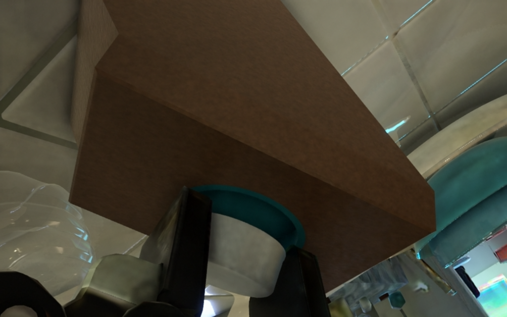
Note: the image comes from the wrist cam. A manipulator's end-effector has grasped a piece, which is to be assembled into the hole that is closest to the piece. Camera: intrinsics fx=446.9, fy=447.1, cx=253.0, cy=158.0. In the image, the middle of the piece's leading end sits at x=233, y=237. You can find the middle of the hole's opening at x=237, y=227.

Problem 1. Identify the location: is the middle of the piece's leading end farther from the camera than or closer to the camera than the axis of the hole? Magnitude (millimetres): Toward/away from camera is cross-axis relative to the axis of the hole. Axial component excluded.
3 mm closer
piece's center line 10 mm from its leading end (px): x=219, y=274
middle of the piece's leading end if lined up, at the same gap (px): x=232, y=242
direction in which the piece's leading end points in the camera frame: [0.32, -0.82, 0.47]
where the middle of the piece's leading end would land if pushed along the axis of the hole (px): x=238, y=221
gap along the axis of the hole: 5 mm

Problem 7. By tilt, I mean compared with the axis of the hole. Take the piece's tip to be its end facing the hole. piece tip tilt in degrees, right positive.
4.1
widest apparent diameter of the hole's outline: 122 px
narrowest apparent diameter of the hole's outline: 61 px

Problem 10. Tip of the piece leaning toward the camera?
Yes
